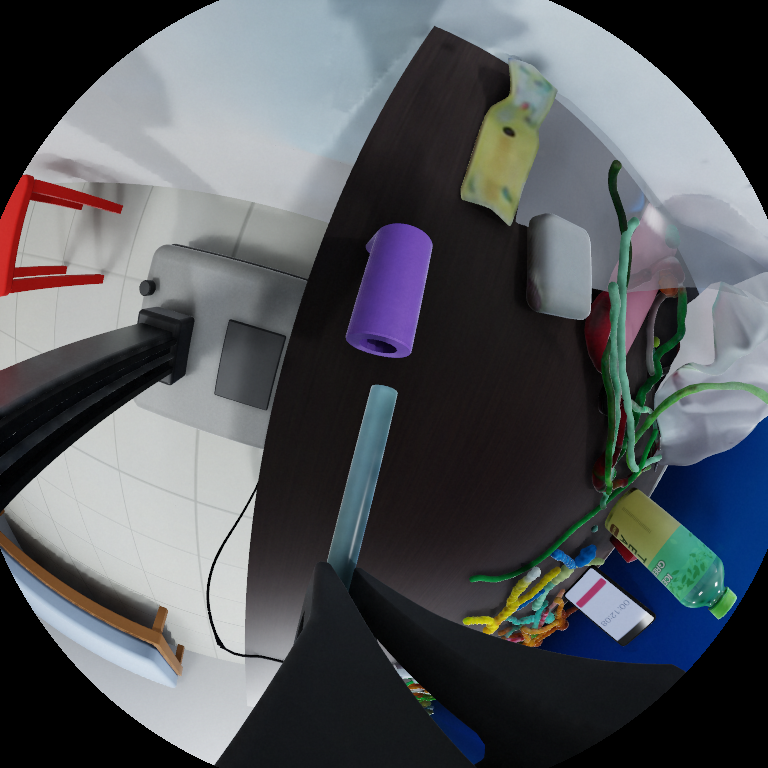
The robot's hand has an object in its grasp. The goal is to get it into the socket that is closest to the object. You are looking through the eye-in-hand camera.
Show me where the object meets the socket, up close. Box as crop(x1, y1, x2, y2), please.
crop(270, 280, 500, 510)
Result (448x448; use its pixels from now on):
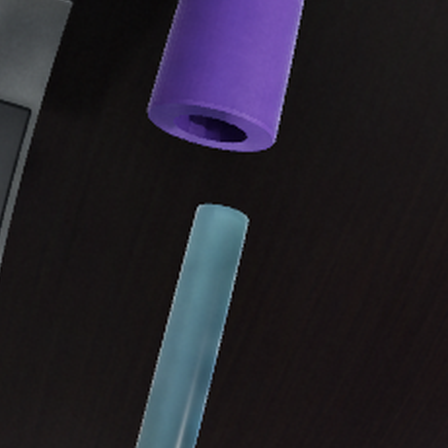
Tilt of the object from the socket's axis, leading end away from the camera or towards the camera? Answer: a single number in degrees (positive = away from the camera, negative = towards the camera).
9
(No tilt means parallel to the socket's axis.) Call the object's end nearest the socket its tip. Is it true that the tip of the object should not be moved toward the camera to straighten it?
No
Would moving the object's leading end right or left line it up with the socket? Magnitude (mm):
Left, 4.7 mm
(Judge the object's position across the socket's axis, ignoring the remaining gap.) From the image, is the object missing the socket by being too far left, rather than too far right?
No
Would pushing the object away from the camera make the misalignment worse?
No
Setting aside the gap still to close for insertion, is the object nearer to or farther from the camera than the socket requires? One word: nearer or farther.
nearer
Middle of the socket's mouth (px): (210, 129)
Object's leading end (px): (222, 214)
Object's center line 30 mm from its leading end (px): (172, 419)
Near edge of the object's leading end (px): (225, 206)
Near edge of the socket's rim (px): (212, 117)
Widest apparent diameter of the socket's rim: 77 px
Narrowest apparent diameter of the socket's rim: 22 px
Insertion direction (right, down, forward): [0.22, -0.96, 0.17]
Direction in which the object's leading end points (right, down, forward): [0.23, -0.92, 0.33]
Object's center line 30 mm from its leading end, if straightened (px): (176, 415)
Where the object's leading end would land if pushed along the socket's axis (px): (241, 132)
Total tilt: 9 degrees
